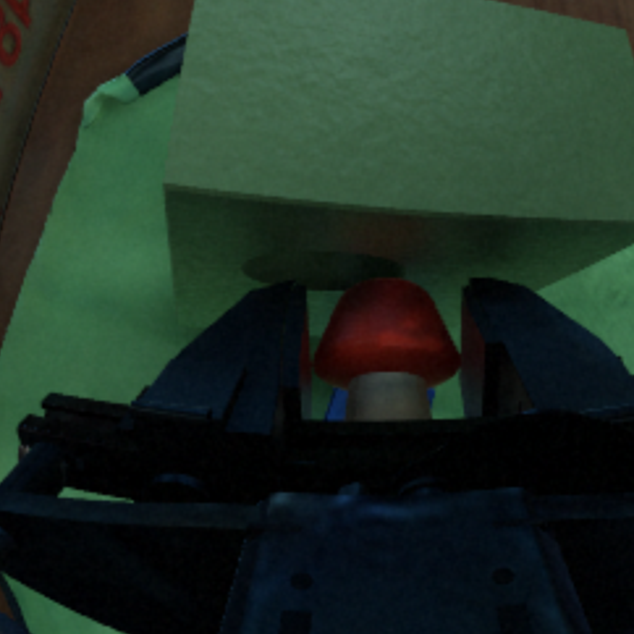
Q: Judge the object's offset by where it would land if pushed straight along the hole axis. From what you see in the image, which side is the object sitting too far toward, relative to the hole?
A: The right
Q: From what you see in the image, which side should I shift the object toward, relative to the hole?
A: The left
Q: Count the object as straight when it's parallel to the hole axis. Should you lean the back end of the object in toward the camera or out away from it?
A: away
